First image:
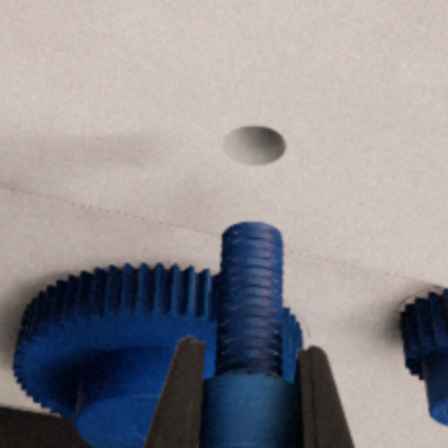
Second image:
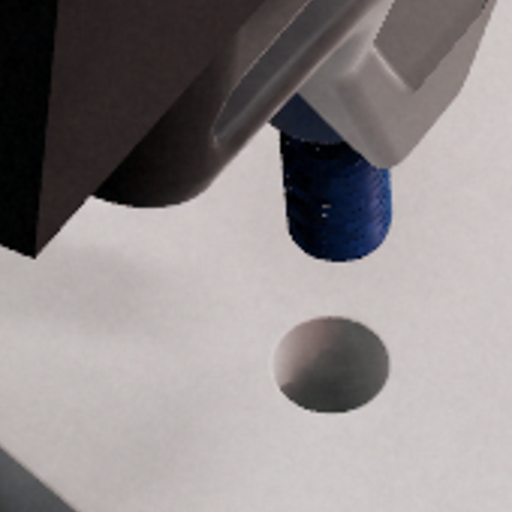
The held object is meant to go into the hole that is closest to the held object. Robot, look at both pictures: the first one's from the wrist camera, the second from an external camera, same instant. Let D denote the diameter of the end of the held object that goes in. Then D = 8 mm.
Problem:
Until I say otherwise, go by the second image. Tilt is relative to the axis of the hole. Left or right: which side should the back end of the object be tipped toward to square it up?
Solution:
Right
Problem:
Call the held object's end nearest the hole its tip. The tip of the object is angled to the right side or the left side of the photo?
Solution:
It is angled to the right side.
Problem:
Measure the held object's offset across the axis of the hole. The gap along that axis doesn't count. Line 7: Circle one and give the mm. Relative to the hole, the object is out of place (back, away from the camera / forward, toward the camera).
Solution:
Back, away from the camera, 1.7 mm
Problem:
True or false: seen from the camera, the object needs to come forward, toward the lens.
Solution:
True
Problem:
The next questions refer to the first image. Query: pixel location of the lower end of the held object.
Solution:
(252,237)
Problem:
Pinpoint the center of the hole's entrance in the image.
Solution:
(253,147)
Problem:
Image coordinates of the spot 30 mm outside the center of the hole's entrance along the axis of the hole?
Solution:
(252,341)
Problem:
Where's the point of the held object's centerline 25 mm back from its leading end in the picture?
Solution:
(246,437)
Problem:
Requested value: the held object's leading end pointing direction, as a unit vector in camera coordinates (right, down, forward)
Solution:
[0.05, -0.76, 0.65]
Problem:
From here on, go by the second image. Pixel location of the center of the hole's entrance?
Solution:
(330,364)
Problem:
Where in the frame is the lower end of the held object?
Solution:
(340,222)
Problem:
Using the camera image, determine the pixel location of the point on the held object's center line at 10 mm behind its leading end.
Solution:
(334,149)
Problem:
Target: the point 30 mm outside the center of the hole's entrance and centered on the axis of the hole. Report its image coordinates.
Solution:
(331,132)
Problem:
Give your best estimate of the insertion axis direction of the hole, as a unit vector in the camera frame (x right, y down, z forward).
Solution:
[-0.02, 0.63, 0.77]
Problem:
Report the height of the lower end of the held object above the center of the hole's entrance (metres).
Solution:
0.0165 m
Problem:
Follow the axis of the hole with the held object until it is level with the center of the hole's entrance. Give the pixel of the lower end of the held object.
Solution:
(339,346)
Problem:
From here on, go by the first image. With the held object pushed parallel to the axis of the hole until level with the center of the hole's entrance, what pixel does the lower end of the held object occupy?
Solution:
(253,138)
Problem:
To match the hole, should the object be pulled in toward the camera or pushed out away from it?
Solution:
Pushed out
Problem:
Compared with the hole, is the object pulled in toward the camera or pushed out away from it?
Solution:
Pulled in
